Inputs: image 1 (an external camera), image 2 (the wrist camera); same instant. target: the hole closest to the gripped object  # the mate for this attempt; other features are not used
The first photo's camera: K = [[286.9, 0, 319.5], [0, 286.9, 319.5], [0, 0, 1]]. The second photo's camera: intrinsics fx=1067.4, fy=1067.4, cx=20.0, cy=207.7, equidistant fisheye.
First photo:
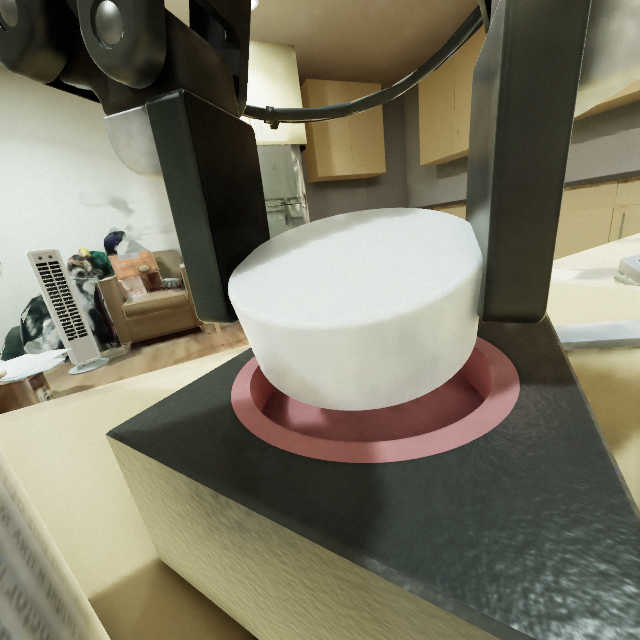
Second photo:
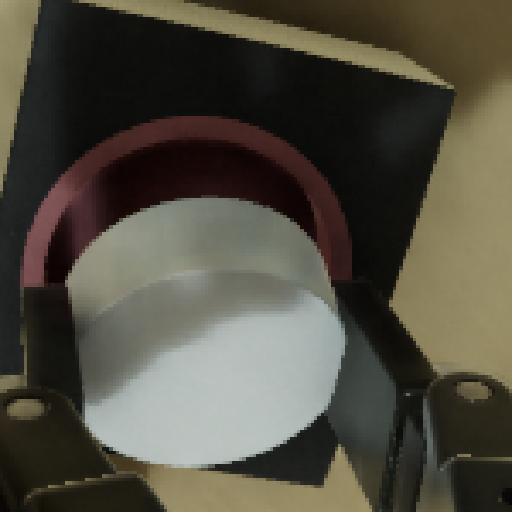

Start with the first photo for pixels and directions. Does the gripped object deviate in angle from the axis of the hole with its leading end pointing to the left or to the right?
right

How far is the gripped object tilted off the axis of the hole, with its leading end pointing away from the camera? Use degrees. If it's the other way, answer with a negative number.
+18.0

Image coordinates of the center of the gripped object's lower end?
[358, 322]

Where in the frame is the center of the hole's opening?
[362, 361]

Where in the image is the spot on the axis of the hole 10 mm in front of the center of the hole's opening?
[358, 319]

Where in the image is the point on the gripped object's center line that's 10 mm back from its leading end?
[351, 281]

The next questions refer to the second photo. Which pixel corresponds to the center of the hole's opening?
[189, 279]

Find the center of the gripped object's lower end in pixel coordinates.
[195, 304]

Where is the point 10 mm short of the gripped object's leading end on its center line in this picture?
[203, 347]

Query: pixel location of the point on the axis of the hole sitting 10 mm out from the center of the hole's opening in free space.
[197, 303]

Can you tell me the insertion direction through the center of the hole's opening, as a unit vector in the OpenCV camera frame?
[0.03, -0.33, 0.94]

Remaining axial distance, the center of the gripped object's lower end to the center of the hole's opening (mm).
9.3 mm

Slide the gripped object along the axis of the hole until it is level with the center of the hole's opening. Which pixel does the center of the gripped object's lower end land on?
[189, 281]

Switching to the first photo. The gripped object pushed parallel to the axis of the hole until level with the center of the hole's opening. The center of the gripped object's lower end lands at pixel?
[362, 362]

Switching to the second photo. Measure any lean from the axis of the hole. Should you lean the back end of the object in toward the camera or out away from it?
toward
